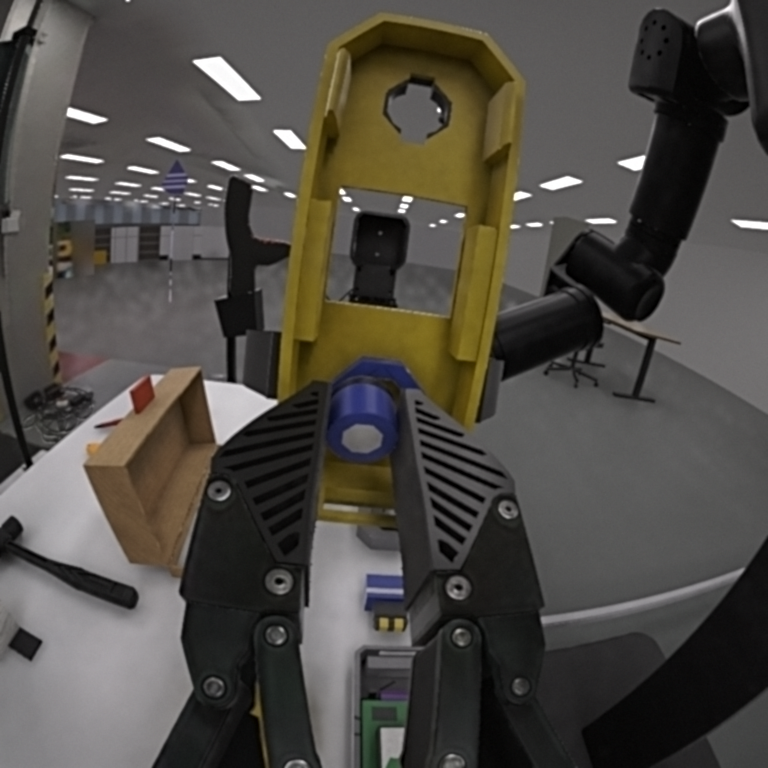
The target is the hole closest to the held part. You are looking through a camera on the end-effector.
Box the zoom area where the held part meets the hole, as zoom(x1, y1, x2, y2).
zoom(270, 280, 470, 480)
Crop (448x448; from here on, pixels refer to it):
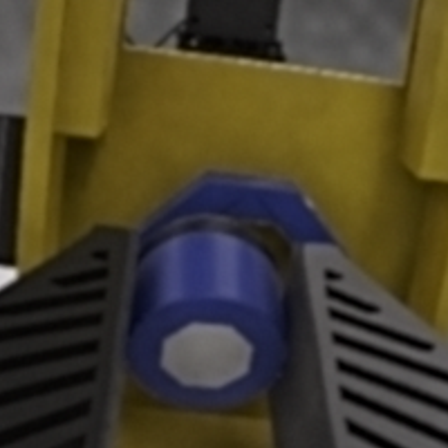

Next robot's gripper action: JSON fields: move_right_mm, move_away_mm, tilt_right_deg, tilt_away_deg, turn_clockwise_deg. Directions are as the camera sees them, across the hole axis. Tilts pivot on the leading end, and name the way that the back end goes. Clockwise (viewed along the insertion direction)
{"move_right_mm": 4.8, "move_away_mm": 8.2, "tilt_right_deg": 2, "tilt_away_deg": -20, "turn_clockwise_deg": 0}

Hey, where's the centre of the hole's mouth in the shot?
(237, 289)

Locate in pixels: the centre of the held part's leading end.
(205, 266)

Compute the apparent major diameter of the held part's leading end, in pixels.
136 px

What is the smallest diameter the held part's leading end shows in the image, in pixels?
105 px

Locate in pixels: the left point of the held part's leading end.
(137, 271)

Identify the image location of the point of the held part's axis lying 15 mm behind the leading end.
(206, 334)

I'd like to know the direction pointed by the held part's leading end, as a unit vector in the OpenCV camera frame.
[-0.05, -0.60, 0.80]

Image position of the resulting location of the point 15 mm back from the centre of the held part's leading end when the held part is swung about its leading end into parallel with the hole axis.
(206, 301)

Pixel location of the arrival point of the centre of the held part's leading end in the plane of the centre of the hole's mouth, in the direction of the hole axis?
(204, 246)
